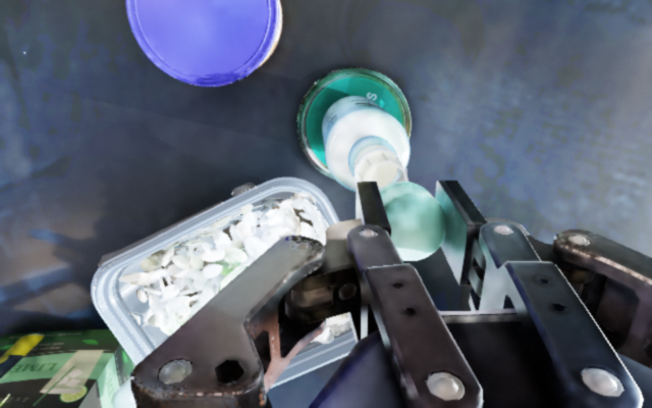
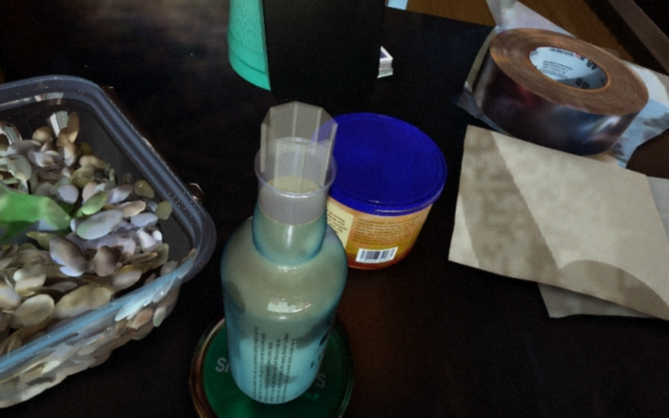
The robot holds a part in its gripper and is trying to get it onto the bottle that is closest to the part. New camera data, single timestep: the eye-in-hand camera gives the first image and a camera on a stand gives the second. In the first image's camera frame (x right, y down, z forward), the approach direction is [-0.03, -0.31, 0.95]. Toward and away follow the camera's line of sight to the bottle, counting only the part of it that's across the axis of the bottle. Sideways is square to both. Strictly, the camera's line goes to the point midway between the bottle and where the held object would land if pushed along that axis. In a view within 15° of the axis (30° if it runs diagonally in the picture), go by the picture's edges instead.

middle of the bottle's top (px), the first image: (385, 183)
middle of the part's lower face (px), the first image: (401, 212)
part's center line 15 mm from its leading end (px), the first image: (408, 223)
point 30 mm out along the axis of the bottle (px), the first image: (398, 206)
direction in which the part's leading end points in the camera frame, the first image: [-0.02, -0.24, 0.97]
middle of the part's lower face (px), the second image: (284, 63)
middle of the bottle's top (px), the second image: (300, 124)
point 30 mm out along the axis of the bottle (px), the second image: (311, 14)
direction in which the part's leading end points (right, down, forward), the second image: [-0.21, 0.67, 0.71]
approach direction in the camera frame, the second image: [-0.14, 0.66, 0.74]
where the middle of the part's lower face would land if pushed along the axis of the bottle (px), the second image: (280, 132)
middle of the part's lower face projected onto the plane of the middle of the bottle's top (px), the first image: (392, 197)
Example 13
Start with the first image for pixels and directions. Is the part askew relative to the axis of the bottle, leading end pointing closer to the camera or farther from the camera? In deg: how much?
4° farther
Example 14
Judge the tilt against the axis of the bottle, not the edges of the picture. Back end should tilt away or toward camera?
away
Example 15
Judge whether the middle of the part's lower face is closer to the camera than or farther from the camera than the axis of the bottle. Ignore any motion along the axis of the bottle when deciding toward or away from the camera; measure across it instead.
farther
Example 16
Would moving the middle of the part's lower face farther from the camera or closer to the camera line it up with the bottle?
closer
